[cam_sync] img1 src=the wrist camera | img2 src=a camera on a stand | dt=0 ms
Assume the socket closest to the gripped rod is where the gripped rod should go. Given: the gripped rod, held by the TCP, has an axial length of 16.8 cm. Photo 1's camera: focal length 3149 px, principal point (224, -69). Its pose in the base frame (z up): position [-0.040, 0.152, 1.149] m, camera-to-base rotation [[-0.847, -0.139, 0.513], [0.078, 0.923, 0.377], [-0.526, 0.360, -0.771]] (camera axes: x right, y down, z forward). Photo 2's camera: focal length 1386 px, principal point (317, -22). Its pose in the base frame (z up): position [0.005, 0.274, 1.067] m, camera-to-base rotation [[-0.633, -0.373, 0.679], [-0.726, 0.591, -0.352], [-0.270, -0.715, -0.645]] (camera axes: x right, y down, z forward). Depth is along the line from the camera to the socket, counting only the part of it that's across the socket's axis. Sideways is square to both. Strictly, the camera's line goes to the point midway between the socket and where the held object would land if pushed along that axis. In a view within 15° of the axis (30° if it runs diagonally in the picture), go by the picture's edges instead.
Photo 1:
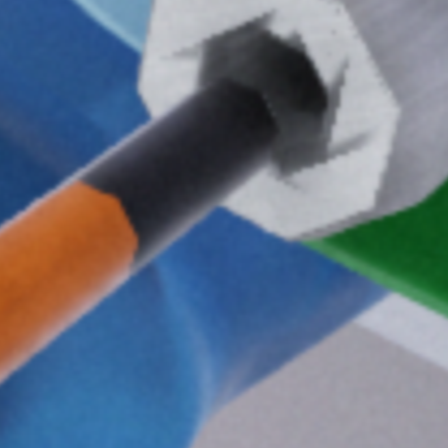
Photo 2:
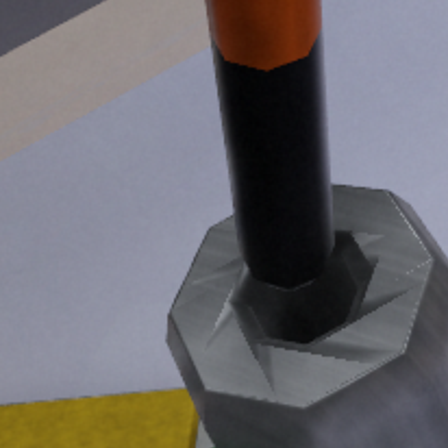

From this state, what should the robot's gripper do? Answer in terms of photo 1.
Swing the gripped rod's rear end 13° away from the camera, pivoting on its leading end. Then slide it straight in.
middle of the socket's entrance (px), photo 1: (263, 100)
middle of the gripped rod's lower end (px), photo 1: (245, 116)
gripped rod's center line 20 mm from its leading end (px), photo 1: (132, 201)
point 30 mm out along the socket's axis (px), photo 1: (25, 285)
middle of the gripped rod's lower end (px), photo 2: (288, 269)
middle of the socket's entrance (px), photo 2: (299, 285)
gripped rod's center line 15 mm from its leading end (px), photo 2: (277, 150)
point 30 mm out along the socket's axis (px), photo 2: (176, 31)
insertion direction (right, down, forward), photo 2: [0.27, 0.72, 0.64]
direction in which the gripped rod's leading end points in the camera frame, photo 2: [0.04, 0.72, 0.69]
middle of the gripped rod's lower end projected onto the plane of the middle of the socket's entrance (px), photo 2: (297, 286)
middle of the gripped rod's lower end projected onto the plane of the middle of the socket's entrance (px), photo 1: (262, 102)
